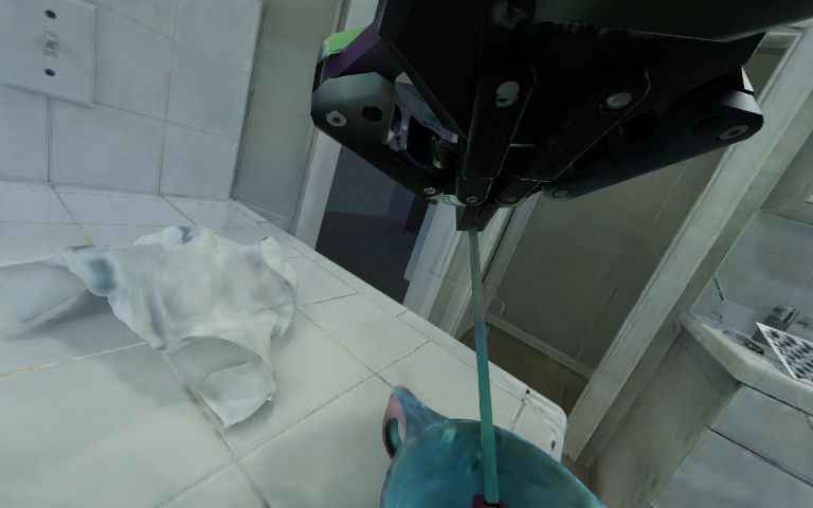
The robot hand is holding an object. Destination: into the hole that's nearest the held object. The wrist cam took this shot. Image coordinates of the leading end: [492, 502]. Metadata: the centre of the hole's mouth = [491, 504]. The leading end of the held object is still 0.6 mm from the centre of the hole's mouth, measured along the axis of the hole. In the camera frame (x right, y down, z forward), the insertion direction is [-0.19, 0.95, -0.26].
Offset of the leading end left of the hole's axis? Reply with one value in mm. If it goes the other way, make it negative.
0
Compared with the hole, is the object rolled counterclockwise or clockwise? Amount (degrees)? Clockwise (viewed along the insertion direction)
Hard to tell from this view: probably between 22.0° clockwise and 13.0° counterclockwise. A closer look or another angle would help.
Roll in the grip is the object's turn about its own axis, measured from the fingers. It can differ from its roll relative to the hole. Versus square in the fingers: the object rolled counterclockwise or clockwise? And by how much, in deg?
Hard to tell from this view: probably between 20.0° clockwise and 14.0° counterclockwise. I'd look again from closer, or from another side.
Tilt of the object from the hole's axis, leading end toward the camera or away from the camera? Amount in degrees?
Toward, 7.6°
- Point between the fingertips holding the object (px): [469, 216]
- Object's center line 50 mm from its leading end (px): [481, 359]
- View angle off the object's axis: 76.4°
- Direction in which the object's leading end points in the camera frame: [-0.03, 0.90, -0.44]
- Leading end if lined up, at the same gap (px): [491, 502]
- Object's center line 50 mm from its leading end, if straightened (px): [505, 361]
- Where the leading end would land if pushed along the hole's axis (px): [492, 504]
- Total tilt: 13.8°
